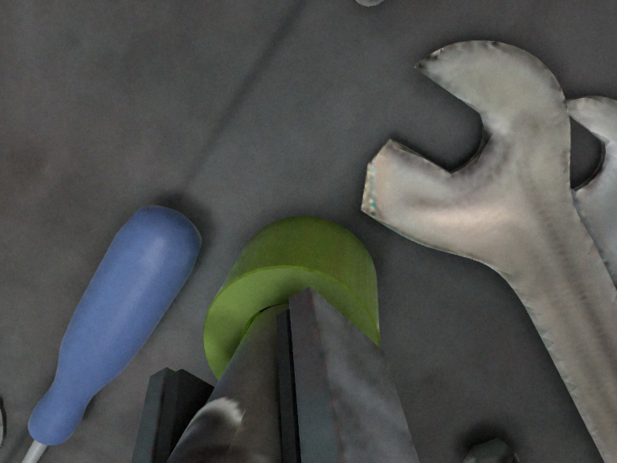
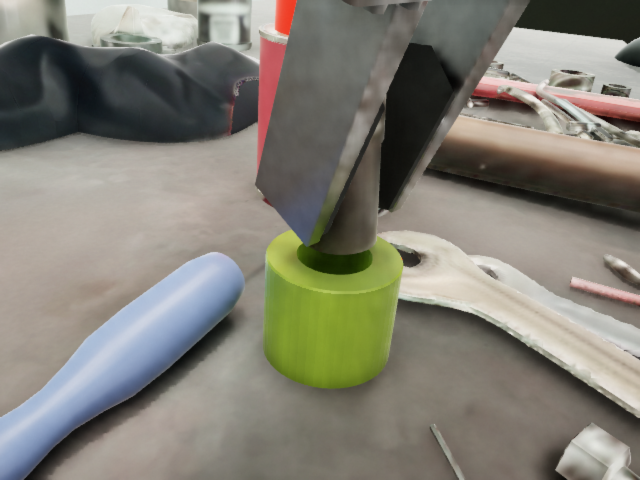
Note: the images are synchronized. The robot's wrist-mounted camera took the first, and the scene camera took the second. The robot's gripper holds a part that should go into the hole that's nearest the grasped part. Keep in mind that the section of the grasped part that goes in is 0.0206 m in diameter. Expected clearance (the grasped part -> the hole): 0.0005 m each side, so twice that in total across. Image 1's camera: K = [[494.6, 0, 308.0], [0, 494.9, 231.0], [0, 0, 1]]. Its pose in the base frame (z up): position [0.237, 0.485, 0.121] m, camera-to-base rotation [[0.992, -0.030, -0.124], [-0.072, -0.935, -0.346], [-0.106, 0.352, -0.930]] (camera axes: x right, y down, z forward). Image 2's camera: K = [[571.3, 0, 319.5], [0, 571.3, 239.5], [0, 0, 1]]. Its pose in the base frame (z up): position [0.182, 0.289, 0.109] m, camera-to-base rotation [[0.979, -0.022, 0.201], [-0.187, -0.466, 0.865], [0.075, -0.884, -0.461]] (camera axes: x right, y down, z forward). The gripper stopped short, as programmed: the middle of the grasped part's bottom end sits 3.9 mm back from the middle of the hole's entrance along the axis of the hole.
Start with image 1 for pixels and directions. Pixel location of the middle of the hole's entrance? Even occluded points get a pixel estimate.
[289, 348]
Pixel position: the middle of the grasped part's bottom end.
[294, 348]
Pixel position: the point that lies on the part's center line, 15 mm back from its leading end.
[277, 394]
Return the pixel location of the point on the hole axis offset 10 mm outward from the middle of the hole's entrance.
[282, 377]
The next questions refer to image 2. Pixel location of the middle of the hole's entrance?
[334, 254]
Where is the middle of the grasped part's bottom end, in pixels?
[340, 238]
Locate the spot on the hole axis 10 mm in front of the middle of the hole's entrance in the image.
[338, 222]
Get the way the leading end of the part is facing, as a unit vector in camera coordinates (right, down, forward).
[0.00, 0.90, 0.44]
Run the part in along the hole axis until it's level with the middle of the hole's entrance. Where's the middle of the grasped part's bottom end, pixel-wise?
[339, 250]
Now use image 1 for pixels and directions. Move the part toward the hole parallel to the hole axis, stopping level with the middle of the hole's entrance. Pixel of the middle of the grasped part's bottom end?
[297, 338]
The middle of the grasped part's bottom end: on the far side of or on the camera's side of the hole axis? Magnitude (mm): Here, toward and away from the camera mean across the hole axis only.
3.0 mm to the camera's side
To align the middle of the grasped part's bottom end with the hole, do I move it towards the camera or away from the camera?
Away
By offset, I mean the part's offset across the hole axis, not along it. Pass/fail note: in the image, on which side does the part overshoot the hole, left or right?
Right
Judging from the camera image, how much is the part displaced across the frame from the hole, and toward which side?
1.0 mm toward the right
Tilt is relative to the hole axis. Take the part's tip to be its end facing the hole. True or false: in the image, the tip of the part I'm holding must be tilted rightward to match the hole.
False
